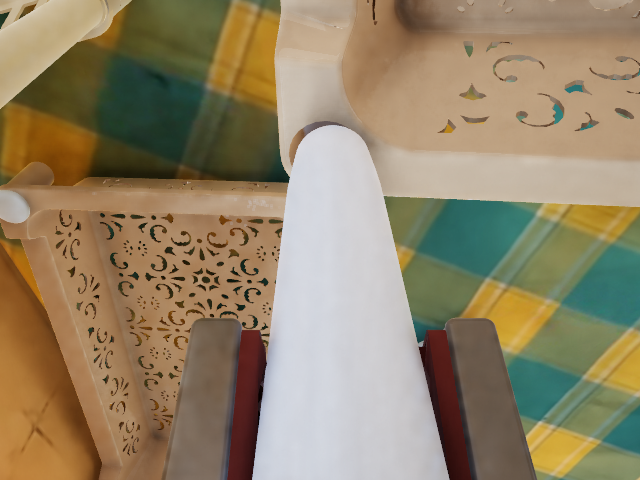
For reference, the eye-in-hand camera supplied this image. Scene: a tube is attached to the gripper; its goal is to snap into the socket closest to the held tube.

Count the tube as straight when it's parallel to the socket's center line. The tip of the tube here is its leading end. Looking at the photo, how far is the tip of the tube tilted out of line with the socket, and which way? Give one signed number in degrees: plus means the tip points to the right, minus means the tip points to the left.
-5°
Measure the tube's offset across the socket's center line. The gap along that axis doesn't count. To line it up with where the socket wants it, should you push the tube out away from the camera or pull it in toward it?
Push out
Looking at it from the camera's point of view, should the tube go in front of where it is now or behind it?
behind
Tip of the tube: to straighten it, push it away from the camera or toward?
Toward
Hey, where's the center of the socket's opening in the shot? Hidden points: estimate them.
(327, 156)
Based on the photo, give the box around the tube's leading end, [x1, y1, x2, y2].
[294, 124, 369, 195]
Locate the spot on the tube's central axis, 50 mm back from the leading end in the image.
(339, 293)
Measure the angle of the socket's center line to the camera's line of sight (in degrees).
29 degrees
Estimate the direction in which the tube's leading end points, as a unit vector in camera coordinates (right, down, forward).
[0.00, -0.46, 0.89]
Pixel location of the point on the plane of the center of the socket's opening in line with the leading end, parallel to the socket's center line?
(335, 146)
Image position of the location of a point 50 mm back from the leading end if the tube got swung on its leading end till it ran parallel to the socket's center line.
(300, 332)
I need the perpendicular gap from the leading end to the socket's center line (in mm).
2.8 mm
